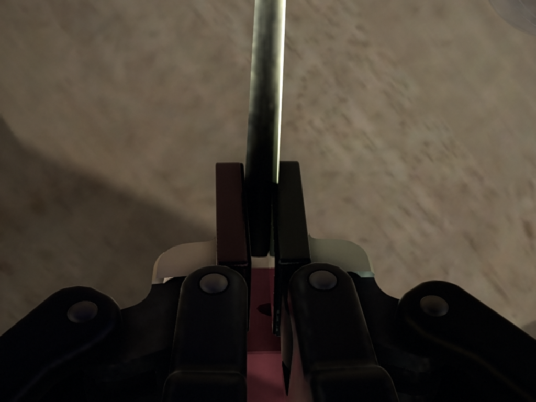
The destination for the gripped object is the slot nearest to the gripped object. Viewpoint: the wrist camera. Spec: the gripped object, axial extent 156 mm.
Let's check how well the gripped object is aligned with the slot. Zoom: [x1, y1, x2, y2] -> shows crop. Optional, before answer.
[110, 150, 360, 400]
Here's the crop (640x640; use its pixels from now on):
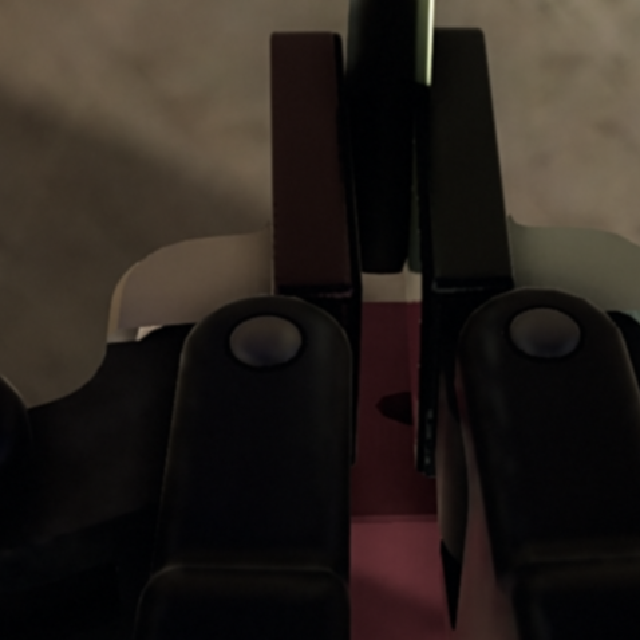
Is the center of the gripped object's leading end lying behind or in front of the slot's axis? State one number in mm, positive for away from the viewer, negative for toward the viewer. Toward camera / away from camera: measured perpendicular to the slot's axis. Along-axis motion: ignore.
-2.6
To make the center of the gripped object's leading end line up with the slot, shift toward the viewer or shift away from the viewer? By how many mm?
Away, 2.6 mm
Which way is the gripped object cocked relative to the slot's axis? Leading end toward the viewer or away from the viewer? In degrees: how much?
Away, 6°
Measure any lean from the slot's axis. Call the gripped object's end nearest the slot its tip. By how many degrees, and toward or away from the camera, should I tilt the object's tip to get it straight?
6 degrees, toward the camera.
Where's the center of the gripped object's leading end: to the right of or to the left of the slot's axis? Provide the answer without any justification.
Left
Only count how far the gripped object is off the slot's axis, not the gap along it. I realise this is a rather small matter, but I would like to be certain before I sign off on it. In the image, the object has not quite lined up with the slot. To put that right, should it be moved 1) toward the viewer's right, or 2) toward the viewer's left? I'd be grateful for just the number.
1
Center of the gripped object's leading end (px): (378, 271)
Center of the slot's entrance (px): (435, 410)
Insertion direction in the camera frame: [-0.05, 0.88, 0.48]
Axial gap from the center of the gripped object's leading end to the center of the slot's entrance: 18.1 mm
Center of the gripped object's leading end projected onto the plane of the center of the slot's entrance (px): (371, 423)
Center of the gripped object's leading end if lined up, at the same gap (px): (446, 259)
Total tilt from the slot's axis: 6°
